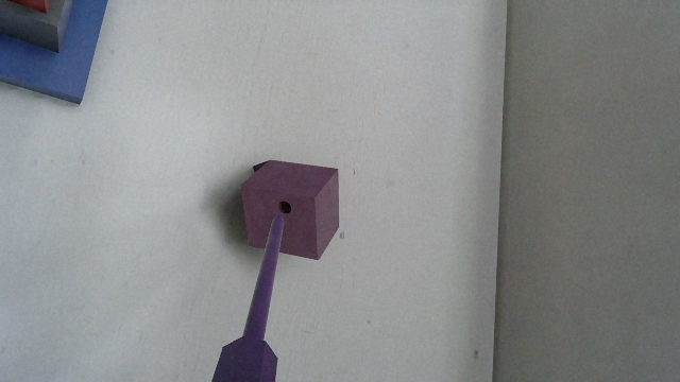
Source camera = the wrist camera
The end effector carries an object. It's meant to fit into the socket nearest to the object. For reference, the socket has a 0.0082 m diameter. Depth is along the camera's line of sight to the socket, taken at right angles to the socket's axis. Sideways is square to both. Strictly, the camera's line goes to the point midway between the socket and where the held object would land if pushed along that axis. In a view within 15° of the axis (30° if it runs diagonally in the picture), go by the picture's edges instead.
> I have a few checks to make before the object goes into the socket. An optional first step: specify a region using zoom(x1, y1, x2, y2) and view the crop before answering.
zoom(230, 170, 340, 280)
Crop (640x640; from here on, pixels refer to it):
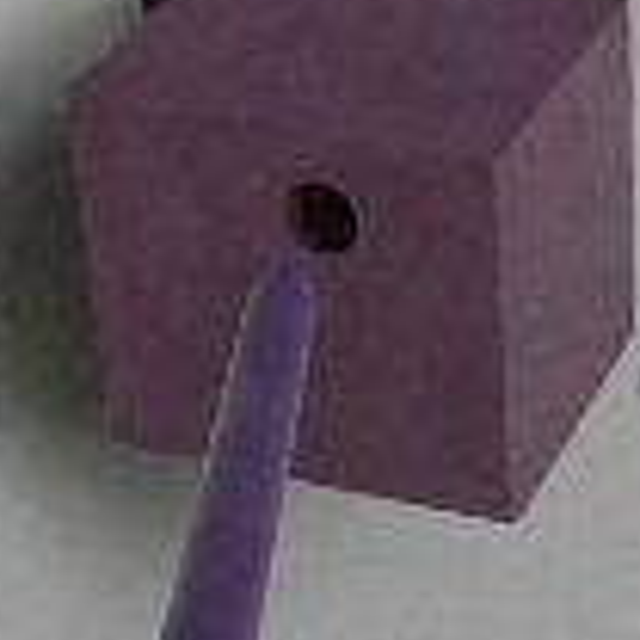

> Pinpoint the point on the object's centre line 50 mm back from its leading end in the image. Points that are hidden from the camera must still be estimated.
[245, 470]

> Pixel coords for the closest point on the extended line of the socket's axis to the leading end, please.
[262, 282]

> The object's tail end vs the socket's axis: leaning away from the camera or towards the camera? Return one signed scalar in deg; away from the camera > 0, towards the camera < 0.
-25

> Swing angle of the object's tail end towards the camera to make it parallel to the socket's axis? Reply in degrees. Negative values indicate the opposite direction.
-25

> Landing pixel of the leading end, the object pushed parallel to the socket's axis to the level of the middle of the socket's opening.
[348, 195]

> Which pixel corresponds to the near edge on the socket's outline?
[341, 193]

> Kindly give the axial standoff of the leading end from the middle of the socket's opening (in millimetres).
12.4 mm

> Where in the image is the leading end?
[291, 259]

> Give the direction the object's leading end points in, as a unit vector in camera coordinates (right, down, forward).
[-0.07, -0.25, 0.97]

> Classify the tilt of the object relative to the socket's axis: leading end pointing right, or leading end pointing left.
Left

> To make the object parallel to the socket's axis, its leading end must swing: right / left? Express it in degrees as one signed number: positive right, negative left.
9

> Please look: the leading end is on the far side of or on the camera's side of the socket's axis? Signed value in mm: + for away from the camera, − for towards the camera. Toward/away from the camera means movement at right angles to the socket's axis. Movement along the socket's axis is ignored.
-4.5

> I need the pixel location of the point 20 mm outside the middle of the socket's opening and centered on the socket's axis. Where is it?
[224, 325]

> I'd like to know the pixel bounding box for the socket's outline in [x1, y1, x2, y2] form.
[281, 181, 358, 255]

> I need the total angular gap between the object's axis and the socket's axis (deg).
26°

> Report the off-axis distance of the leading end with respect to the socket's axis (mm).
4.5 mm
